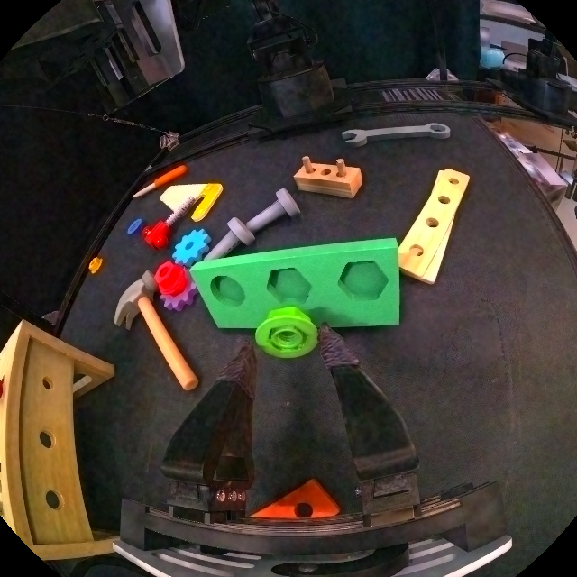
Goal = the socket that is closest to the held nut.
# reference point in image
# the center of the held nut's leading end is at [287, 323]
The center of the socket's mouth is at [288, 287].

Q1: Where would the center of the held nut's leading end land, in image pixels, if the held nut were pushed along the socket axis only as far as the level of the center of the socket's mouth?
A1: [298, 294]
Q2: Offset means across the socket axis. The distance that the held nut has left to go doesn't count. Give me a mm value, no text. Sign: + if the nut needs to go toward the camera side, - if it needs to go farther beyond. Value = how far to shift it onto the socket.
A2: 1.8
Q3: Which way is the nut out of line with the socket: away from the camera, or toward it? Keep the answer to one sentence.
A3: It is out of line away from the camera.
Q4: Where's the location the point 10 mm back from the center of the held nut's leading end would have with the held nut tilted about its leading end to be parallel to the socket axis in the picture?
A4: [282, 335]
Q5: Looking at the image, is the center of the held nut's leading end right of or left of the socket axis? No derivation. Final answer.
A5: Right
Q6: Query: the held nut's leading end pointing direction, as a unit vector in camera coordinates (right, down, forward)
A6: [0.01, -0.61, 0.80]
